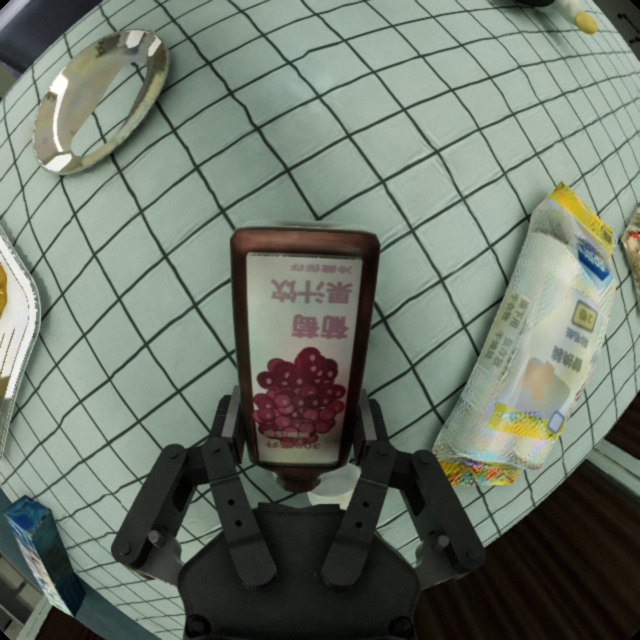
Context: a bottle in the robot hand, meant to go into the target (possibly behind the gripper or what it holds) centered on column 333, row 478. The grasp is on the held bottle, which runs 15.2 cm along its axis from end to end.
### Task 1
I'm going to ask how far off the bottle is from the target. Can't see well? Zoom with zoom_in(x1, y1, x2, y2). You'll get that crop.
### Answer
zoom_in(230, 280, 490, 540)
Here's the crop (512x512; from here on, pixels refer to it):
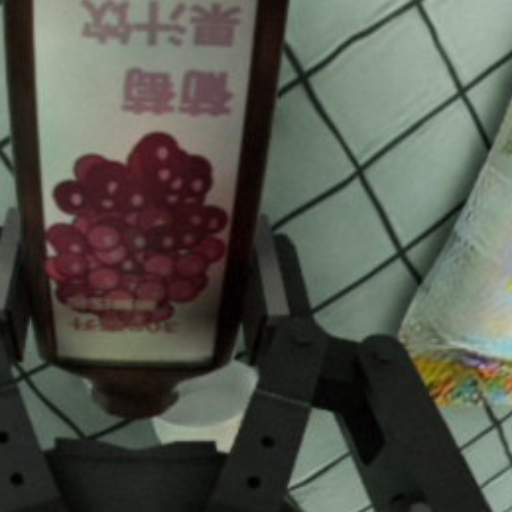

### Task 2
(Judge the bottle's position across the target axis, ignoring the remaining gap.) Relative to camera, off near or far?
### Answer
Far

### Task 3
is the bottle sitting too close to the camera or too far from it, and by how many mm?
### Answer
too far from the camera, 5 mm

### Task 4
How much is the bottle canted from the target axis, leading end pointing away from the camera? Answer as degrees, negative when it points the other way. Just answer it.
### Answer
+18

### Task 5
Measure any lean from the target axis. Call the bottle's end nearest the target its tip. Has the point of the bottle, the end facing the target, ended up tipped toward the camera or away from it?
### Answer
Away from it

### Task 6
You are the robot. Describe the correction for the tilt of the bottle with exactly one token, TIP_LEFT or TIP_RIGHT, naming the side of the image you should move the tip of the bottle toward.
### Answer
TIP_RIGHT

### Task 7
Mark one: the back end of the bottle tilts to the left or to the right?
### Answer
right
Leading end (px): [134, 382]
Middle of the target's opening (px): [203, 390]
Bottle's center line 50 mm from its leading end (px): [136, 274]
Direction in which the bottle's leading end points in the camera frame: [-0.05, 0.91, 0.41]
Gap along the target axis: 6 mm
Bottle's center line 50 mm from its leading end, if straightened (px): [99, 250]
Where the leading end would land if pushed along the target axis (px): [138, 396]
